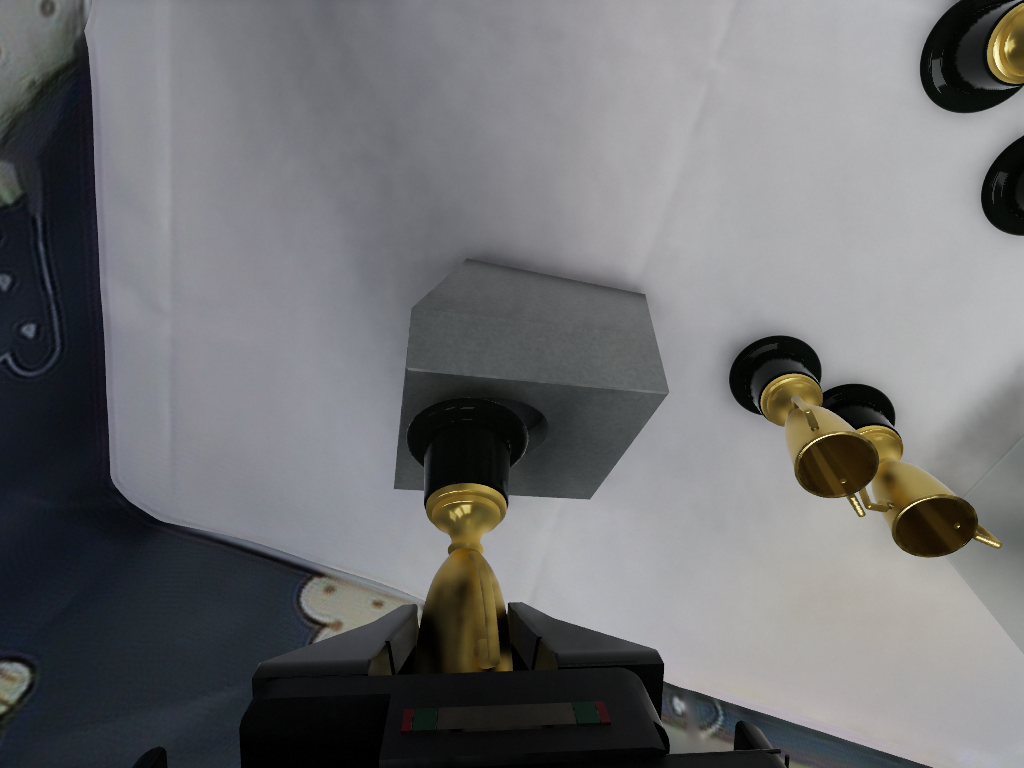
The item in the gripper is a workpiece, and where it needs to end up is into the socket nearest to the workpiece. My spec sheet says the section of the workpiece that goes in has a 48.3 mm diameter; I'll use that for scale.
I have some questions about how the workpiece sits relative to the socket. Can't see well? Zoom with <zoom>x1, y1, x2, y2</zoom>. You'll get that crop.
<zoom>180, 198, 750, 768</zoom>
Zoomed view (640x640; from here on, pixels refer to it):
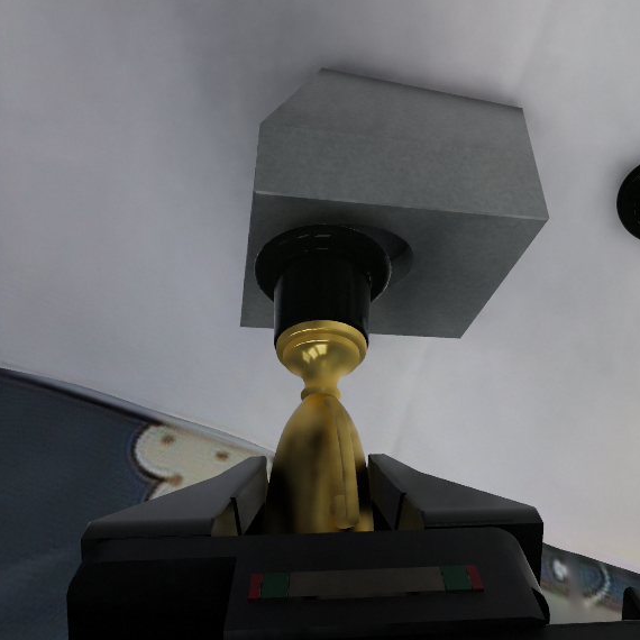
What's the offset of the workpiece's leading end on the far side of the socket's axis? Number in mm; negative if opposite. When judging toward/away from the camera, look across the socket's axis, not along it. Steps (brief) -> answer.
Leading end at (323, 270), socket at (346, 262)
Gap along the axis ≈ 12.0 mm
Pushed straight in, it lands at (323, 242)
Its miss has a component of 20.3 px closer to the camera
Scale that way ≈ 1.42 px/mm
Offset = 20.3 / 1.42 = 14.3 mm
Answer: -14.3
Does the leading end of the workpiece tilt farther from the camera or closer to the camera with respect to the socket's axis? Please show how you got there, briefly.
If it were straight, the workpiece would be seen about 59° from end-on
It's seen about 50° from end-on
Its back end leans 59 - 50 = 9° closer to the camera, so its leading end points farther from the camera
Answer: farther
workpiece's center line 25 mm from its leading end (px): (322, 329)
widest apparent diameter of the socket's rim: 136 px
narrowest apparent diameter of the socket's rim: 71 px
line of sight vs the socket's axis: 59°
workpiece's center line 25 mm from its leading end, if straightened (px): (322, 335)
